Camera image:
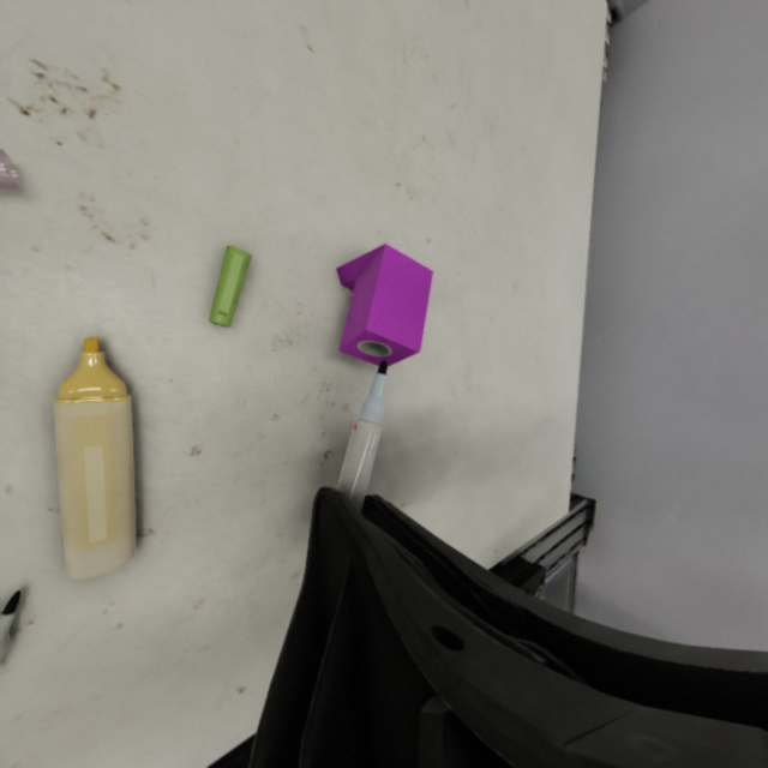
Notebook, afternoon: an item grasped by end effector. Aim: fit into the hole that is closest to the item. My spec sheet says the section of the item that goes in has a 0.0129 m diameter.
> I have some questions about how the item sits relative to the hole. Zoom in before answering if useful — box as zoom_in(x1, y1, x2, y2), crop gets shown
zoom_in(290, 300, 450, 460)
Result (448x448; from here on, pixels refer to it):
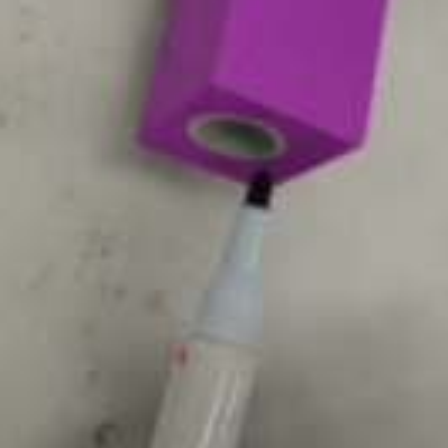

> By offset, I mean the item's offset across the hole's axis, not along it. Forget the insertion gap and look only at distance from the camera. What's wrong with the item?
Too close to the camera.

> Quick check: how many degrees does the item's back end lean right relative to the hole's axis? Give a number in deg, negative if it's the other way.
-3

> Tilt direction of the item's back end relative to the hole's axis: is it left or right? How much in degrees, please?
Left, 3 degrees

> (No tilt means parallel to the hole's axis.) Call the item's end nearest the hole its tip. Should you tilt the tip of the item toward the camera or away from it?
away

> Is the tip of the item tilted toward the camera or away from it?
toward
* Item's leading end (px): (265,170)
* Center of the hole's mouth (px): (236,138)
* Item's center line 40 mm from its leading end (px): (207,395)
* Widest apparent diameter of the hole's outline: 85 px
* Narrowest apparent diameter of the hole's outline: 34 px
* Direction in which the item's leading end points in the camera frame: [0.24, -0.95, 0.21]
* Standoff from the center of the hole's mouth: 8.6 mm
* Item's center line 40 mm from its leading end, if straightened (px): (220,397)
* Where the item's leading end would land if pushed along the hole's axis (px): (274,126)
